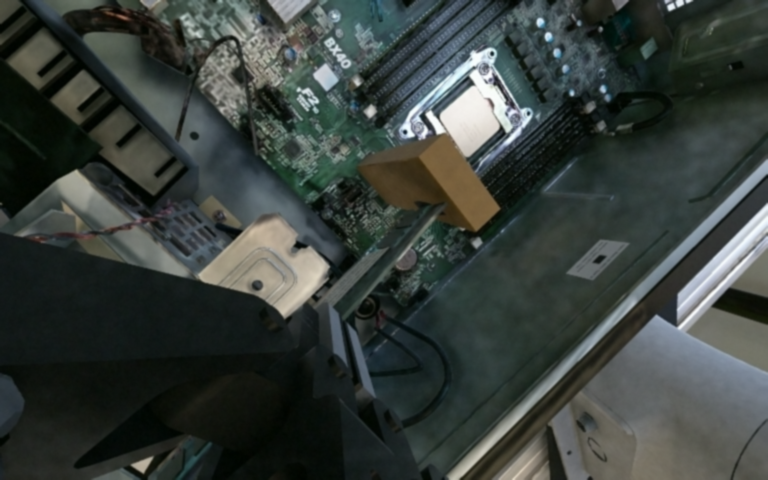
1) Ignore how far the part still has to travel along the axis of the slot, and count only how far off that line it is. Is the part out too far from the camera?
No
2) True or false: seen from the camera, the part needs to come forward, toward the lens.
False
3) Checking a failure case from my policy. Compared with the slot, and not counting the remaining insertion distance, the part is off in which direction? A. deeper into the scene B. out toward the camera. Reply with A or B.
B
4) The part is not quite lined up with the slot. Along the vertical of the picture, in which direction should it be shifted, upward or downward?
Downward
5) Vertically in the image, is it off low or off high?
High
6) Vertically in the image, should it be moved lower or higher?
Lower
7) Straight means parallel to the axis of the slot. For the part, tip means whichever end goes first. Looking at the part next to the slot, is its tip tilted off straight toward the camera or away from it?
Its tip is tilted off away from the camera.
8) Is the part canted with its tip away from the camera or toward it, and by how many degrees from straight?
Tip away from the camera, 19.8°
